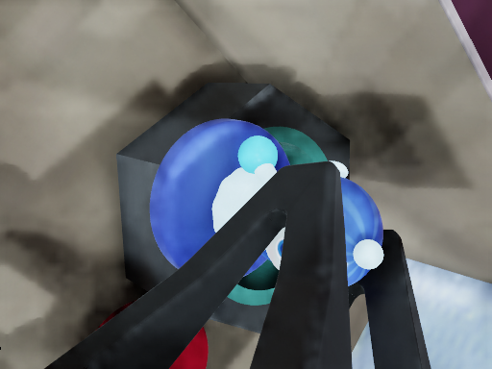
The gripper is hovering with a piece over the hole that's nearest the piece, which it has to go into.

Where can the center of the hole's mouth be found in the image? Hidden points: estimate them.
x=273, y=217
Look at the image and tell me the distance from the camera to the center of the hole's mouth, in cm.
17.4 cm
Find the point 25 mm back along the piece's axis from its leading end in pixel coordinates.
x=279, y=218
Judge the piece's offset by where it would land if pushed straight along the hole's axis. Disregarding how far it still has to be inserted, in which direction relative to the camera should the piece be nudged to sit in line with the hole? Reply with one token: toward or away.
away
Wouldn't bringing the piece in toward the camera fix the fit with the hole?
No
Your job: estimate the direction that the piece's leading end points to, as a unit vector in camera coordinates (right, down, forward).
[-0.61, -0.16, 0.77]
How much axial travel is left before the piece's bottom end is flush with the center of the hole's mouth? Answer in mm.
2 mm
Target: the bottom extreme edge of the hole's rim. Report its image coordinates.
x=251, y=289
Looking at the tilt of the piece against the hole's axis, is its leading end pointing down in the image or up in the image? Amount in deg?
1 degree up
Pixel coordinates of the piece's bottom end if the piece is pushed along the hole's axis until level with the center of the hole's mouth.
x=215, y=197
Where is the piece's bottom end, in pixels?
x=220, y=199
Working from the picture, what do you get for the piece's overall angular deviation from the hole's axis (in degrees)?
1
